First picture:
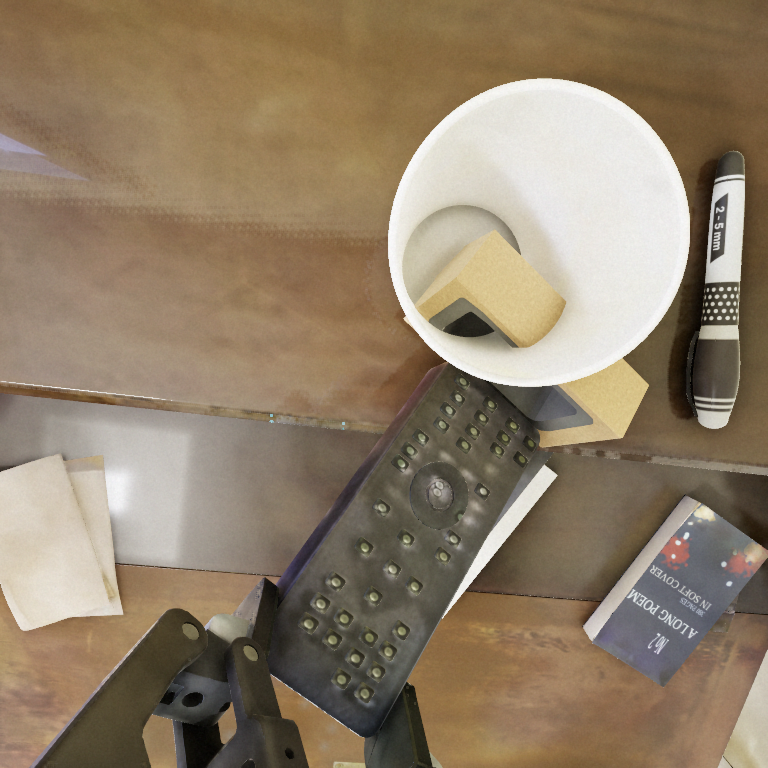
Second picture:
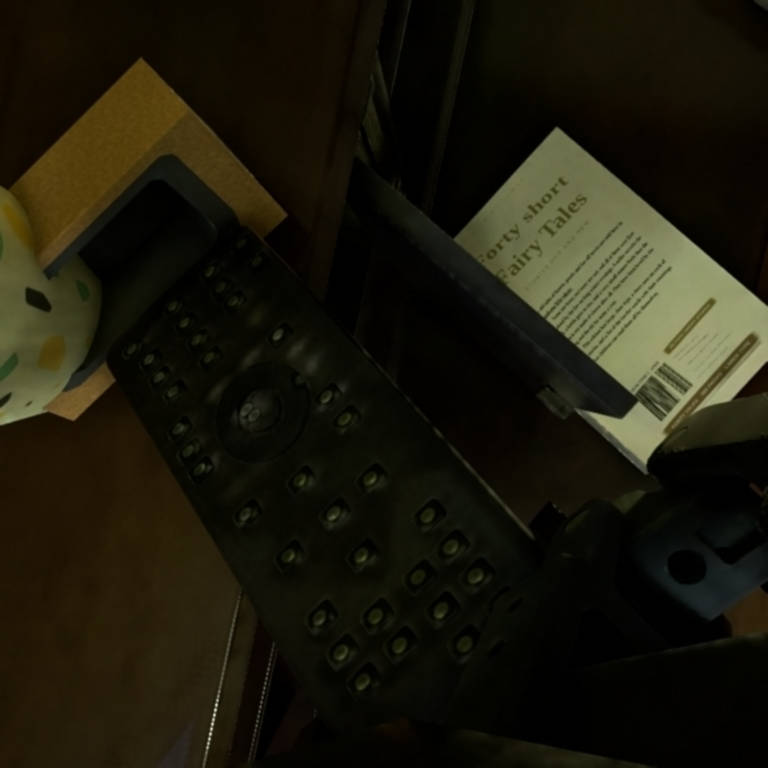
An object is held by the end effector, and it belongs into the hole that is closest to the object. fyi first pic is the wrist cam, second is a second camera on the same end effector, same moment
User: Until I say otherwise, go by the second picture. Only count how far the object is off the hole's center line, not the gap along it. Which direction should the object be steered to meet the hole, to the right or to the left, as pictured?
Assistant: It should be steered to the left.
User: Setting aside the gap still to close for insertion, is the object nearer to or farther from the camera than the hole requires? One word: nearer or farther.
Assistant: farther
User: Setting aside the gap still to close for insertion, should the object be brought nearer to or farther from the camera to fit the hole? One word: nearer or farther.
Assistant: nearer
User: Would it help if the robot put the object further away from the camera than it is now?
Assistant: No
